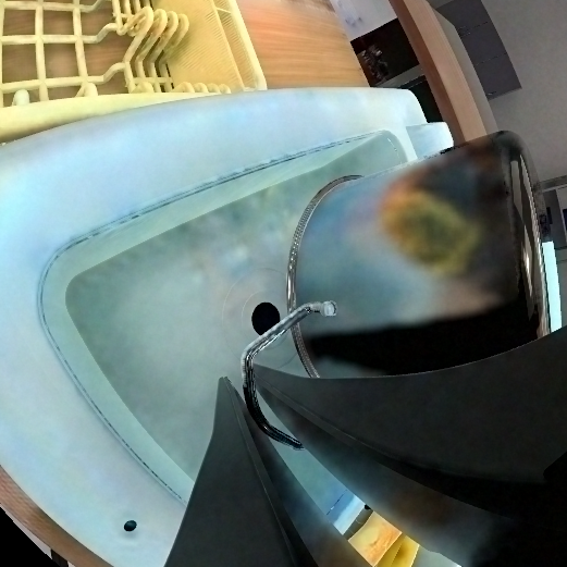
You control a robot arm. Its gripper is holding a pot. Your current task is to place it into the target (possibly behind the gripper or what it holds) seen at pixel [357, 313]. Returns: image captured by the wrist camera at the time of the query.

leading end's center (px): (380, 292)
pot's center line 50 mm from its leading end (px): (507, 277)
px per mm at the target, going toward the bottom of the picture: 2.7
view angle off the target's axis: 50.9 degrees
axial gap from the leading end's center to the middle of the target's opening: 2.1 mm
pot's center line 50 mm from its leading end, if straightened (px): (507, 277)
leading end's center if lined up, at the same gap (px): (361, 313)
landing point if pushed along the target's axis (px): (376, 292)

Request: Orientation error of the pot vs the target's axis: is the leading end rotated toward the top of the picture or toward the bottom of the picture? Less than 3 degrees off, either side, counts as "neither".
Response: neither

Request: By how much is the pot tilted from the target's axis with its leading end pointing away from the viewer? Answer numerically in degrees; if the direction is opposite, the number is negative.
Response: -0.5

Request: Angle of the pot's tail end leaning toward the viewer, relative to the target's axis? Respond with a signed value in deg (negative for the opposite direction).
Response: -0.5

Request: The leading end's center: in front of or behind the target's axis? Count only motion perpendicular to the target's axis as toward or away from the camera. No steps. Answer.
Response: behind

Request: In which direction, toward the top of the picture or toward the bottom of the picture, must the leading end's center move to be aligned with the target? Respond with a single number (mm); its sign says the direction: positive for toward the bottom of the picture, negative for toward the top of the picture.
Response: 7.4

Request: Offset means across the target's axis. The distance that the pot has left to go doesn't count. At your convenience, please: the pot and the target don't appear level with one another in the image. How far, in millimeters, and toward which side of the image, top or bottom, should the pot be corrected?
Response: Toward the bottom, 7.4 mm
